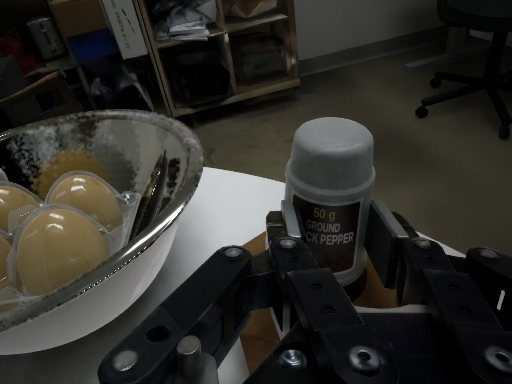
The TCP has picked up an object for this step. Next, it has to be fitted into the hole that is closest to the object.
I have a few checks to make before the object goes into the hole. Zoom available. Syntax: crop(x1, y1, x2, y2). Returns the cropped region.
crop(200, 60, 500, 360)
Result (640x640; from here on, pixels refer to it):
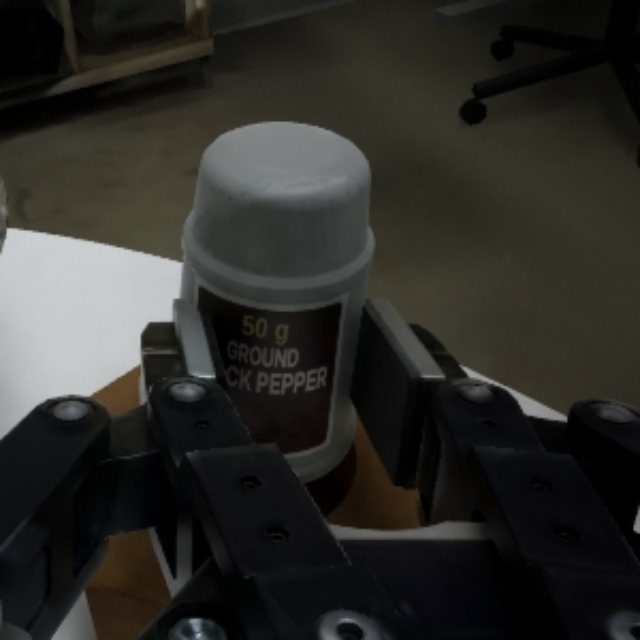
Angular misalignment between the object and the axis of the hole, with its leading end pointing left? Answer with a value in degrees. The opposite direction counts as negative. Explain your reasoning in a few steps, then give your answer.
Leading end at (258,416)
50 mm back along its center line: (276,239)
If it were straight, that would be at (252,243)
The difference has a component of 24.9 px right
At about 5.08 px/mm, that's 24.9 / 5.08 = 4.9 mm
Its upper end leans asin(4.9 / 50) = 6° that way, so its leading end points left
Answer: 6
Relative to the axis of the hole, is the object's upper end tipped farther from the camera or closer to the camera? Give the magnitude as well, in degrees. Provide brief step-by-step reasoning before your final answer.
If it were straight, the object would be seen about 43° from end-on
It's seen about 45° from end-on
Its upper end leans 45 - 43 = 2° farther from the camera, so its leading end points closer to the camera
Answer: Farther, 2°
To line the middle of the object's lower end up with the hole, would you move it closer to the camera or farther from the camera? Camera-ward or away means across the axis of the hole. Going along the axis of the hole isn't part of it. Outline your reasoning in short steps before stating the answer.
Leading end at (258,416), hole at (255,452)
Gap along the axis ≈ 4.9 mm
Pushed straight in, it lands at (258,430)
Its miss has a component of 22.5 px farther from the camera
Scale that way ≈ 3.23 px/mm
Offset = 22.5 / 3.23 = 7.0 mm
Answer: Closer
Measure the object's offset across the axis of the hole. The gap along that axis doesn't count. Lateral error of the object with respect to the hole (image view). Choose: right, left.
Right
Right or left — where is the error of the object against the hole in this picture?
Right
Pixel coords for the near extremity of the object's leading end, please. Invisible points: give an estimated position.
(261,490)
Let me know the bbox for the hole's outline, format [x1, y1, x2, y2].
[159, 383, 356, 535]
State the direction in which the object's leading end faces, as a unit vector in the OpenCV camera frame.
[0.03, 0.81, 0.59]
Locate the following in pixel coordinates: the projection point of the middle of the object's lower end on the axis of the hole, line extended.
(255,438)
